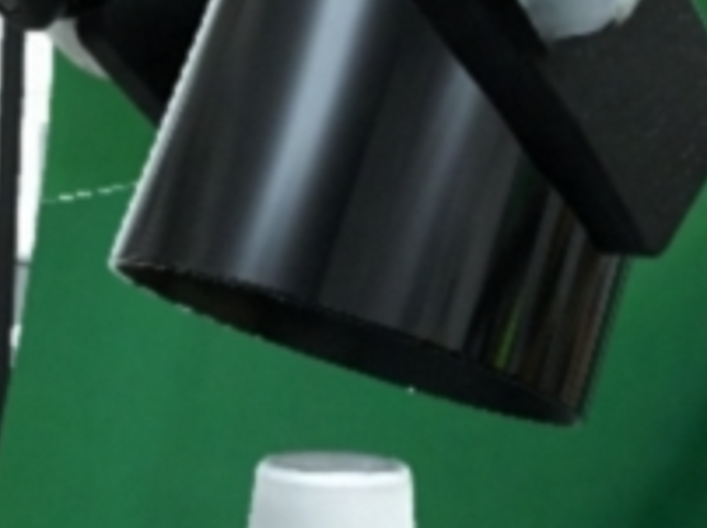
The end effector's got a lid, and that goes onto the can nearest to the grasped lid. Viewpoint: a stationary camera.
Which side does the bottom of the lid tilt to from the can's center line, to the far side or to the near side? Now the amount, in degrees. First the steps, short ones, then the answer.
If it were straight, the lid would be seen about 86° from end-on
It's seen about 95° from end-on
Its top leans 95 - 86 = 9° to the far side, so its bottom points to the near side
So: 9° to the near side

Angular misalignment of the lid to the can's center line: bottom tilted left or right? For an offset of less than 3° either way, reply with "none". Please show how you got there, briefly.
Bottom at x=345, y=348
30 mm back along its center line: x=432, y=93
If it were straight, that would be at x=358, y=69
The difference has a component of 75.9 px right
At about 9.16 px/mm, that's 75.9 / 9.16 = 8.3 mm
Its top leans asin(8.3 / 30) = 16° that way, so its bottom points left
So: left

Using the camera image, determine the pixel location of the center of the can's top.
x=334, y=461

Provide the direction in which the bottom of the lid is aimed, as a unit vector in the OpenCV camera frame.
[-0.32, 0.93, -0.17]

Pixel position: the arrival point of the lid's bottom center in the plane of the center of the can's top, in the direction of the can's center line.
x=341, y=449

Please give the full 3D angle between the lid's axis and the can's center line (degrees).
19

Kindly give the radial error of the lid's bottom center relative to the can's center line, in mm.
8.2
